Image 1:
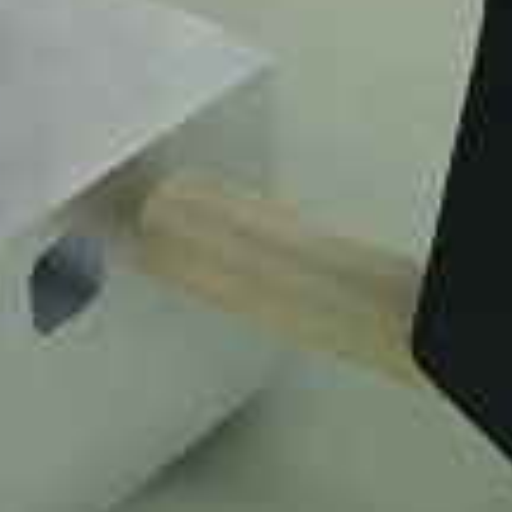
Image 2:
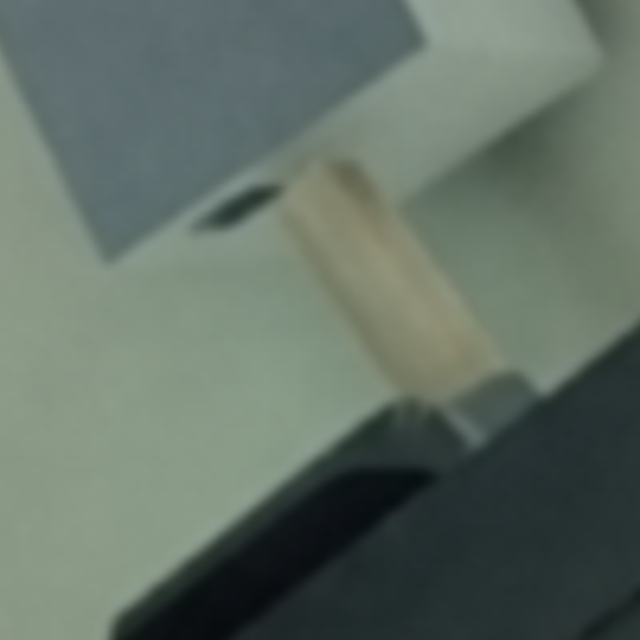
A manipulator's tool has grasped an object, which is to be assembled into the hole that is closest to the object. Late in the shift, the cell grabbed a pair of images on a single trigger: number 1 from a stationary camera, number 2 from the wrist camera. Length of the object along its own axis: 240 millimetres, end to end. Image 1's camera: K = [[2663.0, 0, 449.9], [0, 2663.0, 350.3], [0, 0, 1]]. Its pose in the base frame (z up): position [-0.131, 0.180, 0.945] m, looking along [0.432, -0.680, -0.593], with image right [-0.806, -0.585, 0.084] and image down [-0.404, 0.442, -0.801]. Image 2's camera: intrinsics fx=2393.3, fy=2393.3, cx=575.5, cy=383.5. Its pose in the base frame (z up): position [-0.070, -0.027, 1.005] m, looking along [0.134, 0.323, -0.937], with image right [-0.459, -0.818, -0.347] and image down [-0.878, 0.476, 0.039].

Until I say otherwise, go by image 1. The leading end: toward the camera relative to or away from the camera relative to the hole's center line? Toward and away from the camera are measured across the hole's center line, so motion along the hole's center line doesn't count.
away
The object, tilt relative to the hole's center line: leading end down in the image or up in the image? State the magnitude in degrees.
down, 4°
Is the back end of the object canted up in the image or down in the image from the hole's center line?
up
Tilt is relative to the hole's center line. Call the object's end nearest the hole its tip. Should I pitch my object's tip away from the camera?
Yes.
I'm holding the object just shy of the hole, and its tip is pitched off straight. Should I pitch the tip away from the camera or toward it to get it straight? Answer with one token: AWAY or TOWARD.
AWAY
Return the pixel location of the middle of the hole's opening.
[67, 278]
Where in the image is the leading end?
[161, 218]
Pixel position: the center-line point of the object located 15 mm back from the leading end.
[325, 287]
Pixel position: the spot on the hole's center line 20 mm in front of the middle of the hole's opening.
[268, 384]
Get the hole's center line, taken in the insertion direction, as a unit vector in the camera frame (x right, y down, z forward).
[-0.81, -0.40, 0.43]
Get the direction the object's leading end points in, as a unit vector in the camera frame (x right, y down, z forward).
[-0.87, -0.37, 0.32]
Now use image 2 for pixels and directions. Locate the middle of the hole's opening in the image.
[237, 209]
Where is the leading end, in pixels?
[311, 184]
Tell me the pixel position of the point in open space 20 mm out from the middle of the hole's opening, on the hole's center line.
[342, 417]
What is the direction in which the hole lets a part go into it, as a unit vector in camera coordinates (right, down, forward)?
[-0.46, -0.88, 0.13]
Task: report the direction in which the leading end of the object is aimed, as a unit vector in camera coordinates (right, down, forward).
[-0.57, -0.81, 0.15]
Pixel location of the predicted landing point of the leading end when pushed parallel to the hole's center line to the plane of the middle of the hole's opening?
[298, 159]
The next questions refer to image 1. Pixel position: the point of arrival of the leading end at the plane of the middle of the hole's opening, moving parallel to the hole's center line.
[138, 207]
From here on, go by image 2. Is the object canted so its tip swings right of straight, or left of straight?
Left
